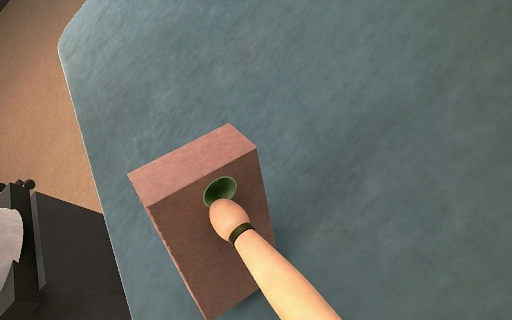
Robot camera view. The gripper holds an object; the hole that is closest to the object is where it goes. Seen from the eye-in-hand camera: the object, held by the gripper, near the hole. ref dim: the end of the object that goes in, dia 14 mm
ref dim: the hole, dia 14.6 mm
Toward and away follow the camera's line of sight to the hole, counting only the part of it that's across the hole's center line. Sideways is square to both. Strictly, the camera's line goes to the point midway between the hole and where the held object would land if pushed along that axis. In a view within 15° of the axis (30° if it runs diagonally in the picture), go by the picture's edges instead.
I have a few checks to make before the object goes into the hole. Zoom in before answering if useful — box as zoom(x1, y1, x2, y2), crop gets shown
zoom(140, 120, 320, 300)
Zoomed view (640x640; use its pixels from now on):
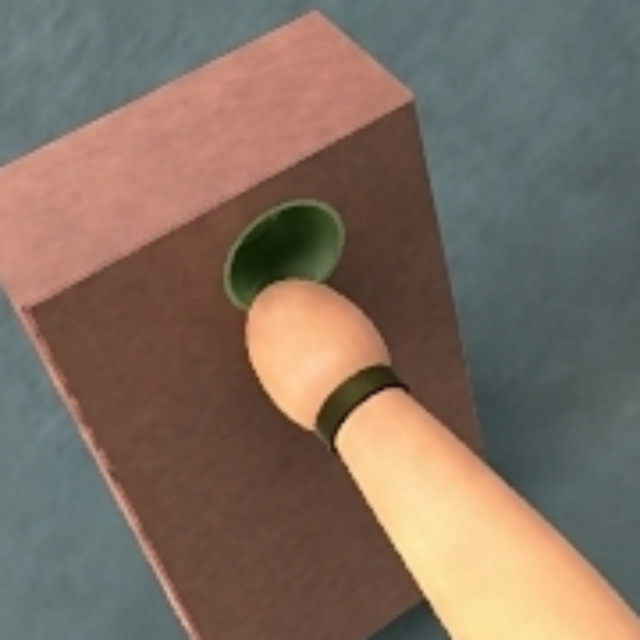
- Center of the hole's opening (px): [285, 257]
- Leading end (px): [268, 295]
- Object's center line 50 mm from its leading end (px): [544, 631]
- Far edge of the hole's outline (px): [311, 289]
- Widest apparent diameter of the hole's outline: 125 px
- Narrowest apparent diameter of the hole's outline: 84 px
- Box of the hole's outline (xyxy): [229, 204, 338, 309]
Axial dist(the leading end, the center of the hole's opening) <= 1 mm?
Yes
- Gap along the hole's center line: 0.7 mm
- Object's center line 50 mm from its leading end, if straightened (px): [523, 605]
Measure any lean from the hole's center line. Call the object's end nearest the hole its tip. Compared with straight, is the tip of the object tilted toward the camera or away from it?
The tip is tilted 10.1° toward the camera.
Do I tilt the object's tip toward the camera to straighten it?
No.
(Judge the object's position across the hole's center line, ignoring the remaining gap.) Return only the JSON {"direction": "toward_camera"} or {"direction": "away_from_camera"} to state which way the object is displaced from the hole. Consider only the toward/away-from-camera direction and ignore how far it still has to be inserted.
{"direction": "away_from_camera"}
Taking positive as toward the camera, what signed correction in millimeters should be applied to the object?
+2.3 mm
